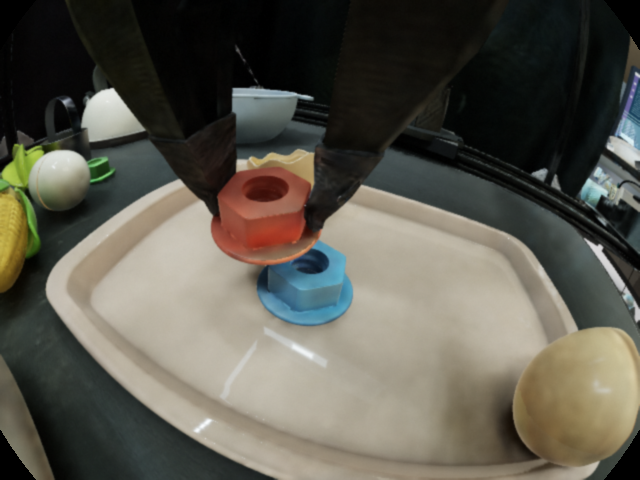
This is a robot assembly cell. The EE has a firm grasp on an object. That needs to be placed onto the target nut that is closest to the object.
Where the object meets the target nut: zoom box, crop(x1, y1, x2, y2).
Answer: crop(140, 150, 390, 400)
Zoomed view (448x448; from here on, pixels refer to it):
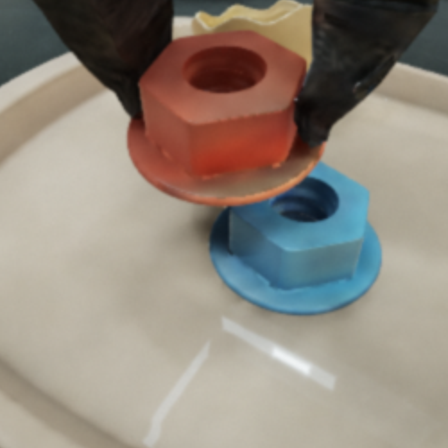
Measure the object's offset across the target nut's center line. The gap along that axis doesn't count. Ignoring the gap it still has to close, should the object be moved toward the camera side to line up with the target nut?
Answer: Yes
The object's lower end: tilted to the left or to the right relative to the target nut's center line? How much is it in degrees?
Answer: 2.3° right
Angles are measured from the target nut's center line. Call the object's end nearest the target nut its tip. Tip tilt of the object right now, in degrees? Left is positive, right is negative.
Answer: -2.3°
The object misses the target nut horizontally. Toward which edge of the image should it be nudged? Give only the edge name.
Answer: right
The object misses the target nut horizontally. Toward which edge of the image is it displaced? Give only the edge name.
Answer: left
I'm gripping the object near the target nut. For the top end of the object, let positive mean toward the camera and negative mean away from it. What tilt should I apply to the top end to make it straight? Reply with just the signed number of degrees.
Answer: -9.9
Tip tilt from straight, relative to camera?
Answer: 9.9° away from the camera.
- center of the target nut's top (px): [303, 197]
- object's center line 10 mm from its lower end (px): [224, 84]
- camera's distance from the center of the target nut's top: 8.3 cm
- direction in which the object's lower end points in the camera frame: [-0.11, 0.71, 0.70]
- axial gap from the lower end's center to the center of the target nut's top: 10.3 mm
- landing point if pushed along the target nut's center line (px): [225, 179]
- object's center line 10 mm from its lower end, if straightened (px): [228, 79]
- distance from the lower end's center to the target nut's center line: 15.0 mm
